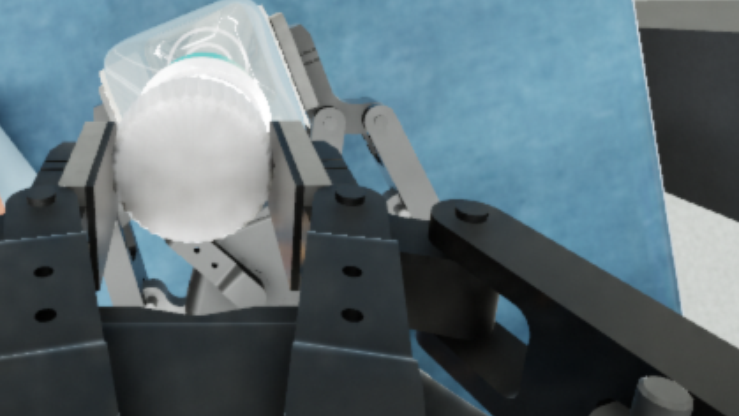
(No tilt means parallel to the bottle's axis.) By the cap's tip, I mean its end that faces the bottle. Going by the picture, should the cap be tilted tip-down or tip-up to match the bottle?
tip-down
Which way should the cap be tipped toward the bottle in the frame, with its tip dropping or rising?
dropping
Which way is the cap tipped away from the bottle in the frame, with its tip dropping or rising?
rising
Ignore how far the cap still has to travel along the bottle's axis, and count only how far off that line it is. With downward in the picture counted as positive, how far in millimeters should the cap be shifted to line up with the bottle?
-1.6 mm
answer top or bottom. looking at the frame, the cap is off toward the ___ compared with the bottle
bottom
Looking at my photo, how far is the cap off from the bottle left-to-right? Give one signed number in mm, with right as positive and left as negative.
-1.9 mm
